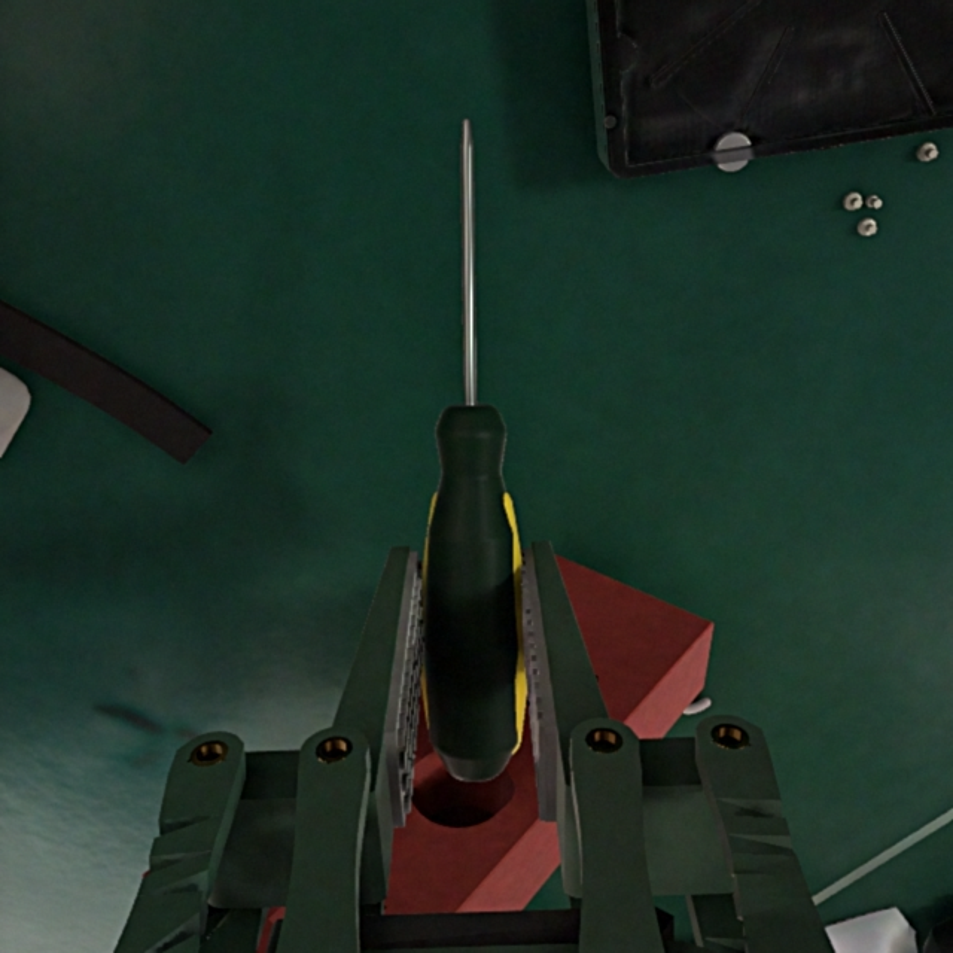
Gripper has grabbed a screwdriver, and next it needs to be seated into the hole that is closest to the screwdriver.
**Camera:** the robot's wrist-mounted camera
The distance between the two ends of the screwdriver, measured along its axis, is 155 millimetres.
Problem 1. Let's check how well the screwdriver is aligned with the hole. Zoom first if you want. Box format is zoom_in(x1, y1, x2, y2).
zoom_in(230, 390, 780, 940)
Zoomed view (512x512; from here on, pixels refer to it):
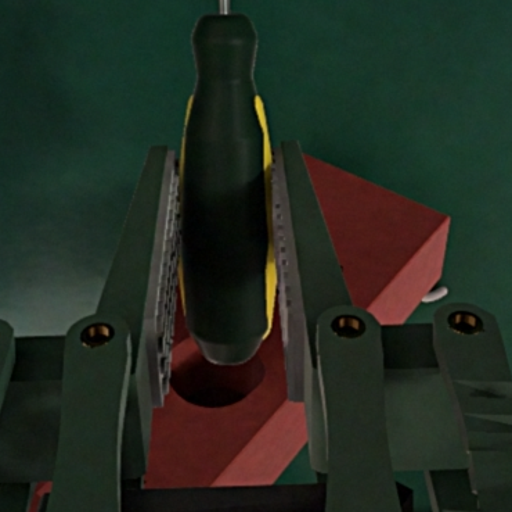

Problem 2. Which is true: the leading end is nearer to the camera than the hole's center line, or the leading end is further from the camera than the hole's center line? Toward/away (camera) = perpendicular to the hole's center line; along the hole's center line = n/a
further
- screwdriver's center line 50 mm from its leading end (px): (226, 178)
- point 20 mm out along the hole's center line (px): (212, 314)
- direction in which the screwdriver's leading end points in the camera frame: [0.01, 0.98, 0.19]

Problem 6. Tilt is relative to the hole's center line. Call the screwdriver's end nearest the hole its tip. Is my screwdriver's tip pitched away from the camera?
No.
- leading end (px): (228, 355)
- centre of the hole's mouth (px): (214, 367)

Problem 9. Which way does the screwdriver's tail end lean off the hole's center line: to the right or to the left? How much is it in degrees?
right, 1°

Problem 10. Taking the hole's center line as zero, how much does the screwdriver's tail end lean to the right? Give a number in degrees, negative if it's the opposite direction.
1
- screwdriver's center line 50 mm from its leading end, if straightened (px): (225, 210)
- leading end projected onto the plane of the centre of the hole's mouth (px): (228, 361)
